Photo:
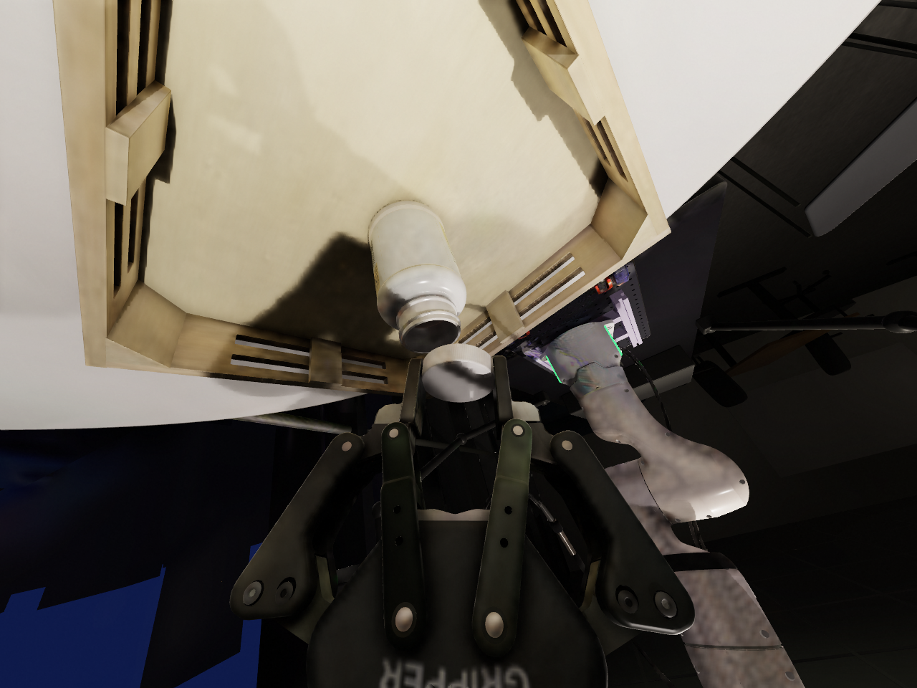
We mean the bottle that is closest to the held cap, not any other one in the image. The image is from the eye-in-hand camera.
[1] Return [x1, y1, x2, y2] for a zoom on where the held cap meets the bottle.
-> [370, 270, 520, 420]
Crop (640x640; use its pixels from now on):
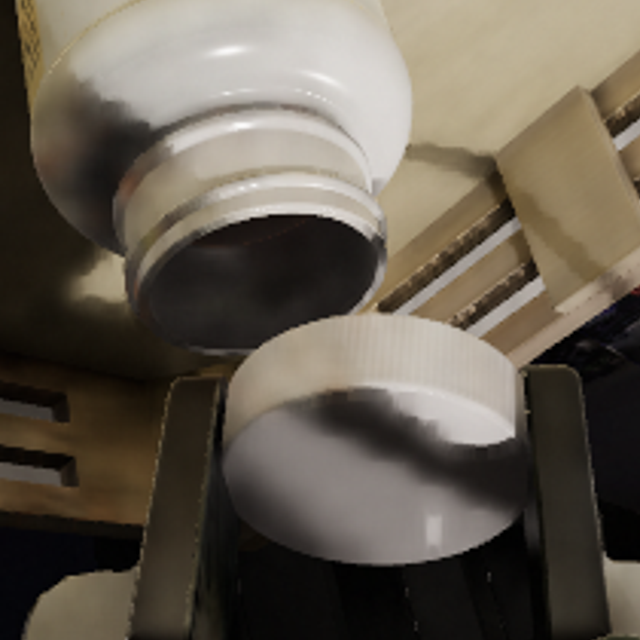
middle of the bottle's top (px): (265, 287)
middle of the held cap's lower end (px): (378, 415)
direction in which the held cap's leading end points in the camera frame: [0.02, -0.74, 0.67]
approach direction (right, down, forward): [-0.25, -0.82, 0.52]
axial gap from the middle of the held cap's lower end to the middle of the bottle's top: 20.6 mm
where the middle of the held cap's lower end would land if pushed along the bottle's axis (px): (342, 289)
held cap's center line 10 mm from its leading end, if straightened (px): (397, 483)
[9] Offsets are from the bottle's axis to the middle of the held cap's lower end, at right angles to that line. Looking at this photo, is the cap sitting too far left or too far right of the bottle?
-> It's sitting too far right.
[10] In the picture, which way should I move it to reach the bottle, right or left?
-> left
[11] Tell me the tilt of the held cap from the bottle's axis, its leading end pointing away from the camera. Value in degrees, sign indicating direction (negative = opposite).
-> 11
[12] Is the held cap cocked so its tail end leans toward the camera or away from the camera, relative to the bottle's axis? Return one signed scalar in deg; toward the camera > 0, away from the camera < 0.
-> 11
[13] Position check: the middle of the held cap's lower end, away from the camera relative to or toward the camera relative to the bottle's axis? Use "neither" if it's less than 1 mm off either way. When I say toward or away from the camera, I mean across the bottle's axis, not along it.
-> away
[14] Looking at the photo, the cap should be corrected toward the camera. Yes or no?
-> Yes
